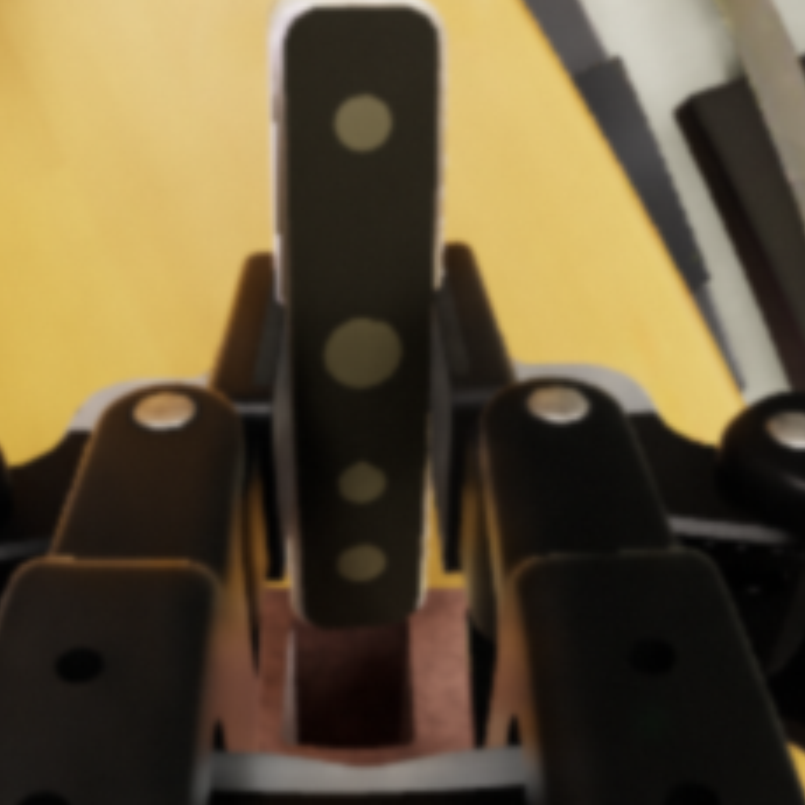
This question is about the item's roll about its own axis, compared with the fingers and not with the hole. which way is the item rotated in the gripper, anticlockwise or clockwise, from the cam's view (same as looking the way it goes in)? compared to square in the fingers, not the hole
anticlockwise

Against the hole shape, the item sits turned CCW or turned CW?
CCW

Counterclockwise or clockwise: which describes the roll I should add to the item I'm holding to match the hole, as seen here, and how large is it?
Clockwise, 6.8°.

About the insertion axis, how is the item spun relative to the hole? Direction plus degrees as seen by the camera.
CCW 6.8°

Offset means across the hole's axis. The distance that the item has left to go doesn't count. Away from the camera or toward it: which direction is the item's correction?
Toward the camera.

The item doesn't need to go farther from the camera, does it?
No, it doesn't.

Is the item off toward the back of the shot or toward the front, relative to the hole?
Toward the back
